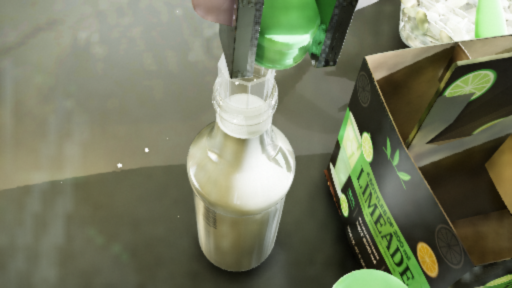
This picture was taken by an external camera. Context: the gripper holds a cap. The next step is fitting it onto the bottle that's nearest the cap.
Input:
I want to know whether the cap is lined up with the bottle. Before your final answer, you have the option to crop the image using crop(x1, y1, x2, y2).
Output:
crop(150, 0, 350, 200)
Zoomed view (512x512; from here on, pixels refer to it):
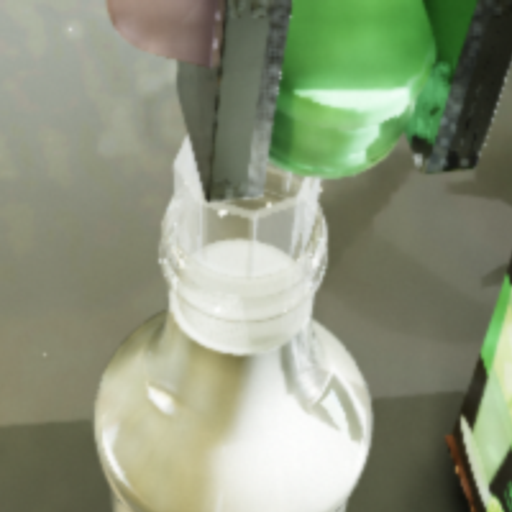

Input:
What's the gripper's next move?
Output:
Tilt the cap's back end 6 deg left and 12 deg farther from the camera, pivoting on its leading end. Move the cap 8.5 mm left and 8.2 mm closer to the camera. Then guide it straight on.

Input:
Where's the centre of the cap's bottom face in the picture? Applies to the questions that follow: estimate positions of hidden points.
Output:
[317, 99]

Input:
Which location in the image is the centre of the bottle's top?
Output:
[248, 161]

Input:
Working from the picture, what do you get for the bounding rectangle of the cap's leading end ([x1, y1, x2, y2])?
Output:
[226, 22, 406, 180]

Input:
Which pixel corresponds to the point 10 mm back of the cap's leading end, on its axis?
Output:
[330, 56]

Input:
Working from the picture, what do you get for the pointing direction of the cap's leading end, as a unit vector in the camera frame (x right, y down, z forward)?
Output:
[-0.14, 0.35, 0.93]

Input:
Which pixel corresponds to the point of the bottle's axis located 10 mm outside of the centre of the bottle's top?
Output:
[251, 109]

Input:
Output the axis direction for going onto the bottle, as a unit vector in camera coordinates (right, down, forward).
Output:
[-0.06, 0.54, 0.84]

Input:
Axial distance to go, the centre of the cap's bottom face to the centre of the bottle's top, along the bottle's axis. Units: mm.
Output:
4.7 mm

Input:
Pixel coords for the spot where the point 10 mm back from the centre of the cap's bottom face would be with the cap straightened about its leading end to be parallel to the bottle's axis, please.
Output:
[323, 43]

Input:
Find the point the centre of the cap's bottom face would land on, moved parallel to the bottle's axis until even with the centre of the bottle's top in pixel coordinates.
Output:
[314, 123]
